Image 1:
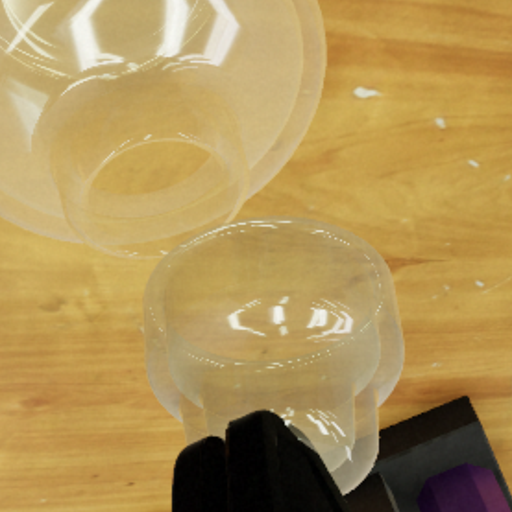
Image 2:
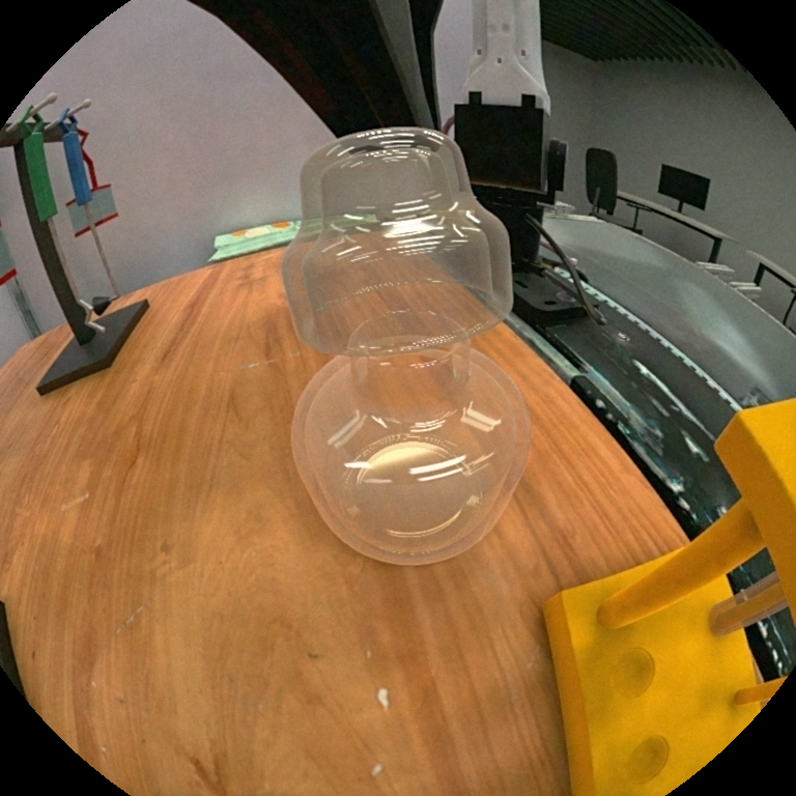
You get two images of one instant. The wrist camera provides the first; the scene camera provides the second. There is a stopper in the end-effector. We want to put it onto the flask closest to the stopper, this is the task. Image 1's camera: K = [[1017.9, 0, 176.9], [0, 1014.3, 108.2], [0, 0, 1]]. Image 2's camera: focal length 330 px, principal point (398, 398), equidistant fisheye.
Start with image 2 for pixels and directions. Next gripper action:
Swing the stopper's rear end 6° to the right and 9° nearer to the camera, pivoting on its leading end. Move the stopper 16.7 mm further from the camera. Then guide it straight on.

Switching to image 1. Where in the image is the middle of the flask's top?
(159, 200)

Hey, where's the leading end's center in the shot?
(267, 296)

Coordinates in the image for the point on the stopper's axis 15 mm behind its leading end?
(275, 378)

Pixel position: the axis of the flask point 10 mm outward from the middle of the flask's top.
(171, 245)

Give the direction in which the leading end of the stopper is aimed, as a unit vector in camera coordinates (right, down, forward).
[-0.01, -0.66, 0.75]

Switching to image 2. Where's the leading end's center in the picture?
(403, 309)

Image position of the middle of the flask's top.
(409, 333)

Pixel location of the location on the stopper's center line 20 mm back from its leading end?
(385, 199)

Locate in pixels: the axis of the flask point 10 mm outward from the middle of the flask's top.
(408, 297)

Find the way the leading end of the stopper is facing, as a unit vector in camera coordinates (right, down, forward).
[0.14, 0.82, 0.55]

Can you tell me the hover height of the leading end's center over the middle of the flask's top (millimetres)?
15.4

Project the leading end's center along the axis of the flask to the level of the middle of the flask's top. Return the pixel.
(405, 375)

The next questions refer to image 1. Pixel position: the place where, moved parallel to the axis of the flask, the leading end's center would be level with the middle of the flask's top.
(243, 226)

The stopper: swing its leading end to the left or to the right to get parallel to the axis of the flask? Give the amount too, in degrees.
11° left

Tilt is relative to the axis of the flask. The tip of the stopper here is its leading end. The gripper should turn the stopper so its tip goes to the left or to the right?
So the tip goes to the left.
